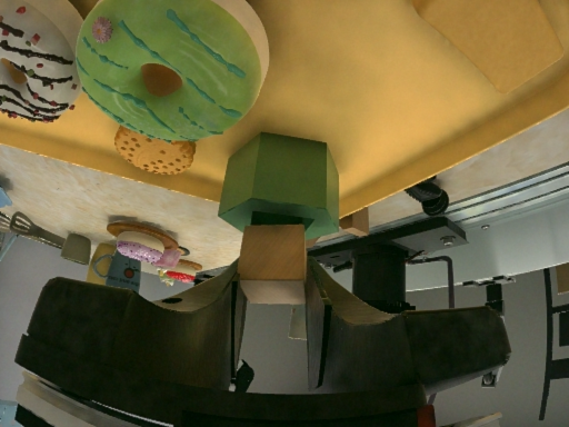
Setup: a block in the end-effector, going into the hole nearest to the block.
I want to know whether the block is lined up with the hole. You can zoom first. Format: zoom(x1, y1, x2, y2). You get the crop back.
zoom(180, 140, 340, 300)
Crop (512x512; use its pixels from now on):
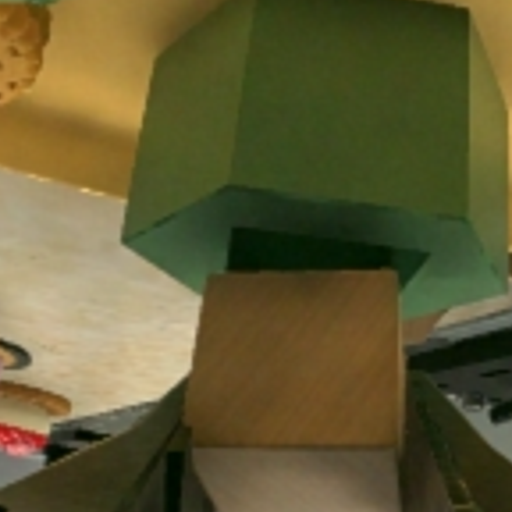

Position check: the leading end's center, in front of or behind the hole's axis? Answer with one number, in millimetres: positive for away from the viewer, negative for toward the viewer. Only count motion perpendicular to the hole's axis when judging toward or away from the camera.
-4

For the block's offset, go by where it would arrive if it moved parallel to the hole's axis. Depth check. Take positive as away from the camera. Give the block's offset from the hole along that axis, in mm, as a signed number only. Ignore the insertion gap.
-4

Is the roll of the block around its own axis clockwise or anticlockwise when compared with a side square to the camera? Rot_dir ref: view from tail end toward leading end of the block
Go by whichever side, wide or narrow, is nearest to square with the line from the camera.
anticlockwise

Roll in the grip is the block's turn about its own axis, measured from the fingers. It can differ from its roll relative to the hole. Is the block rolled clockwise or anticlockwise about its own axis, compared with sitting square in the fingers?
anticlockwise

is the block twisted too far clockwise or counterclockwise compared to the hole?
counterclockwise

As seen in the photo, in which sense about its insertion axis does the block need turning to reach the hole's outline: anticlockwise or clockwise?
clockwise

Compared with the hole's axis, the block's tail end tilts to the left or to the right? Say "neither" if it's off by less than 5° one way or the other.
neither

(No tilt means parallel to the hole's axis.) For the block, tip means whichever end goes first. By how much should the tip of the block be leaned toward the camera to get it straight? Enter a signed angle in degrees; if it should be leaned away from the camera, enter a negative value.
18°

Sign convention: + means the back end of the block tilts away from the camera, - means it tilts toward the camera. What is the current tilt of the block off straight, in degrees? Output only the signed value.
-18
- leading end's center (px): [311, 323]
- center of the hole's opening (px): [318, 271]
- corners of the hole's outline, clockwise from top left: [231, 225], [433, 252], [388, 307], [222, 286]
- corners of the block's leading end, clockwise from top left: [204, 270], [397, 266], [404, 368], [239, 370]
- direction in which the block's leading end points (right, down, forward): [0.05, -0.77, 0.64]
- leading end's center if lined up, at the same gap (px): [313, 330]
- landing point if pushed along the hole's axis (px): [316, 262]
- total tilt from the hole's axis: 18°
